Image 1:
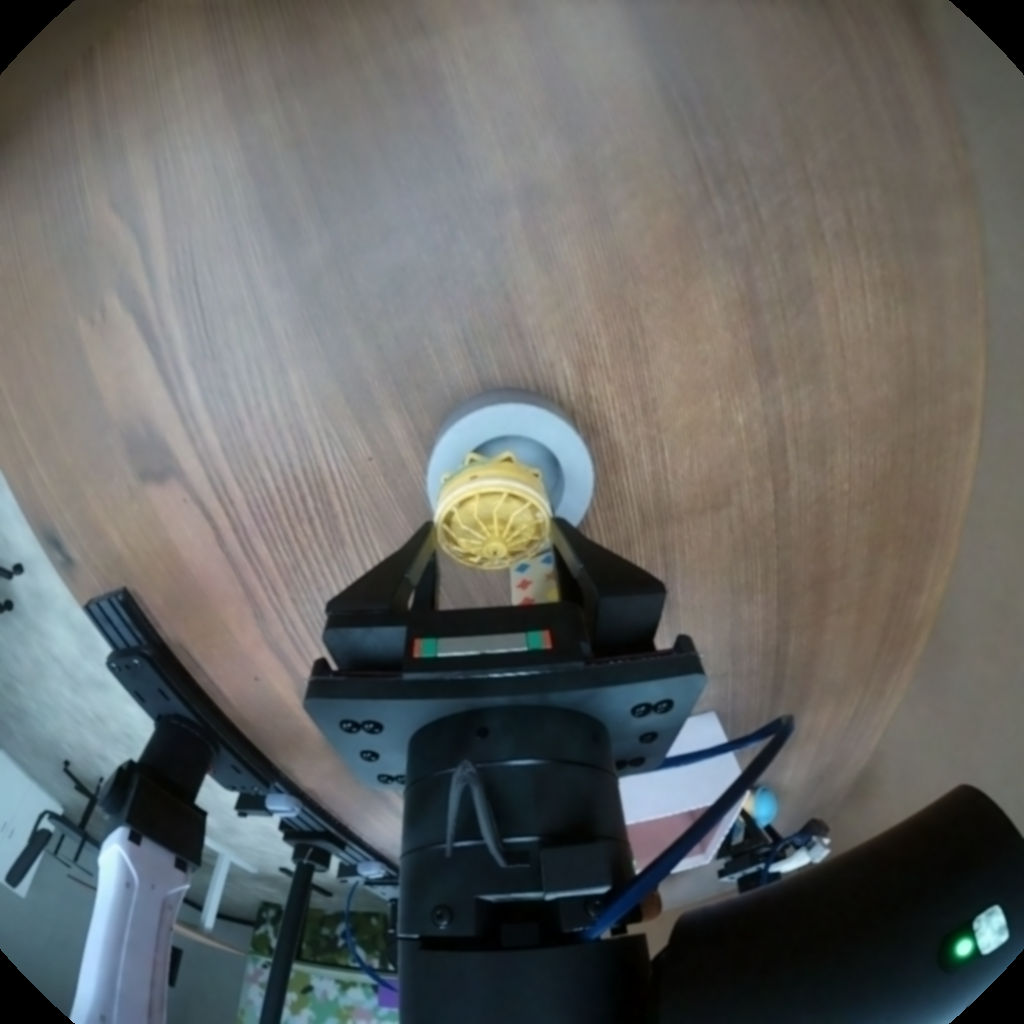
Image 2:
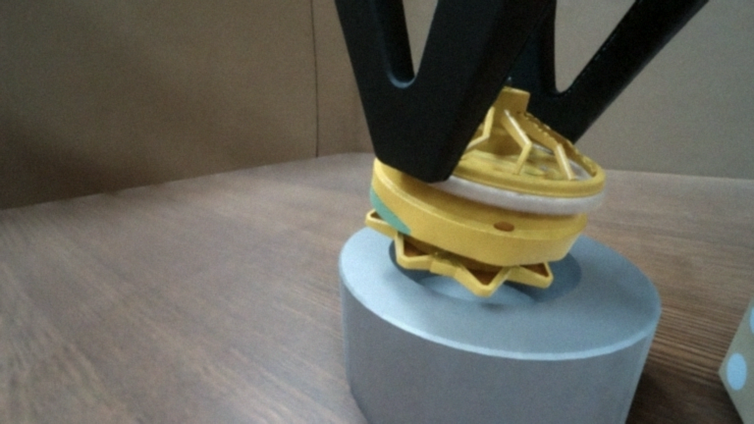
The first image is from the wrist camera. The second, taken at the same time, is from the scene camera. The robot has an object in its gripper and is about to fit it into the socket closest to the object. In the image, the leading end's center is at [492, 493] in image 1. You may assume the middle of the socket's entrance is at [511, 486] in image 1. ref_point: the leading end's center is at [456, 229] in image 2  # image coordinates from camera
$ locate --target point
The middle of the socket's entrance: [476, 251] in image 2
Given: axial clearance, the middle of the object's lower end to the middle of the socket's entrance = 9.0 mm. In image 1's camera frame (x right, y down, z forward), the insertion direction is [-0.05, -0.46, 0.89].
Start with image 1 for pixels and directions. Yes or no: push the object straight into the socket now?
No. Tilt the object's rear end 15 degrees closer to the camera, pivoting on its leading end. Move the object 9.2 mm right and 1.2 mm farther from the camera. Then slide it straight in.
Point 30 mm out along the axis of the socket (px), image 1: [514, 515]
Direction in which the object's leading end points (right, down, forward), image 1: [-0.07, -0.67, 0.74]
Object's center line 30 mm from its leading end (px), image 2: [495, 117]
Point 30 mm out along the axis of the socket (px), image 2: [486, 148]
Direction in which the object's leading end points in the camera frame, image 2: [-0.15, 0.86, 0.49]
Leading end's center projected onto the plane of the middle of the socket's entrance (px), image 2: [454, 259]
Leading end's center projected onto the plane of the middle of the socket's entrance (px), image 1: [491, 485]

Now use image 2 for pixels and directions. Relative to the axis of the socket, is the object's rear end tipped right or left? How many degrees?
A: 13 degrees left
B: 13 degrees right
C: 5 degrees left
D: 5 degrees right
B

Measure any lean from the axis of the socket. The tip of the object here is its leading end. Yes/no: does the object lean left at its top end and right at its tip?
no

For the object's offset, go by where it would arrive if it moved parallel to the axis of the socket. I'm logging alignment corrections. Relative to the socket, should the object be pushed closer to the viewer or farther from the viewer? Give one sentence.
It should be pushed farther from the viewer.

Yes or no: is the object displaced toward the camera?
Yes
